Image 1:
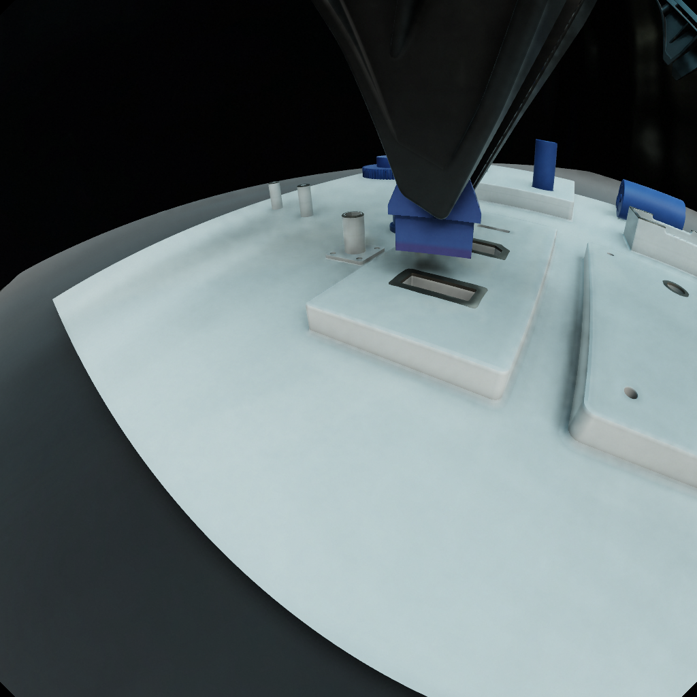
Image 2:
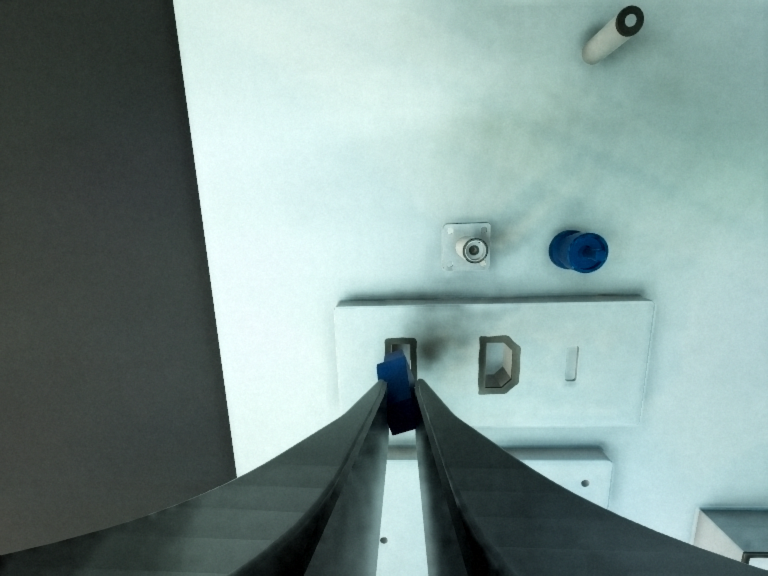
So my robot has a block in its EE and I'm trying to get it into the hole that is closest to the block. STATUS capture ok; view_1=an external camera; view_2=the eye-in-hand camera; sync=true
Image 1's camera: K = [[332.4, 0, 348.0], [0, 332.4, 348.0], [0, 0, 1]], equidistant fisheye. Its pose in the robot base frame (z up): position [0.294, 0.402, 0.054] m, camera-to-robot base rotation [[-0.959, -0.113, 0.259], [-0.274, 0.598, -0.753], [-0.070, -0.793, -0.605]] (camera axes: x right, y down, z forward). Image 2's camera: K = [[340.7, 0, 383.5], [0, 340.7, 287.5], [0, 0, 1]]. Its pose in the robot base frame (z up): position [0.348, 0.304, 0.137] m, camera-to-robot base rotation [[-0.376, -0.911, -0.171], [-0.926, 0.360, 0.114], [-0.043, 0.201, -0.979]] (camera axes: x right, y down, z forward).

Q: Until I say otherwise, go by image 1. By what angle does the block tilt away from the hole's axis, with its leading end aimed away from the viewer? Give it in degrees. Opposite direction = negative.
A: +1
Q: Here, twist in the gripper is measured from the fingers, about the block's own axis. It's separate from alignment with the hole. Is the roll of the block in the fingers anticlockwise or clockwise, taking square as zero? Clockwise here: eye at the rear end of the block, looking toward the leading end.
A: anticlockwise
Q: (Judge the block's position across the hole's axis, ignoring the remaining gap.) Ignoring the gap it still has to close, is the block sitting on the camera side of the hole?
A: No
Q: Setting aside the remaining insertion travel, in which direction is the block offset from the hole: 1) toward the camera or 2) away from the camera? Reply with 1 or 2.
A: 2
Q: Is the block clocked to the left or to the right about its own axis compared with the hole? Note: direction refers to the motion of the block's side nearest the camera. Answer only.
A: right
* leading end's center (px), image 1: (434, 249)
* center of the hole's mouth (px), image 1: (438, 285)
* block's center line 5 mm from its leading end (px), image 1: (435, 231)
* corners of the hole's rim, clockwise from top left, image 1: (398, 282), (411, 272), (477, 289), (468, 301)
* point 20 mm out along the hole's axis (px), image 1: (442, 210)
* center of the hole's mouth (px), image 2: (401, 368)
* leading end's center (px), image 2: (402, 374)
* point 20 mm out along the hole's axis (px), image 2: (401, 394)
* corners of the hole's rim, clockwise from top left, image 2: (390, 344), (410, 343), (411, 391), (392, 391)
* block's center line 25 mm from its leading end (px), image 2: (402, 415)
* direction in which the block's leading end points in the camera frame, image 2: [0.06, -0.22, 0.97]
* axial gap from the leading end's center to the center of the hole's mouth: 9.5 mm
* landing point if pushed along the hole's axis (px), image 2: (402, 363)
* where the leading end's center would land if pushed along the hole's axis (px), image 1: (432, 283)
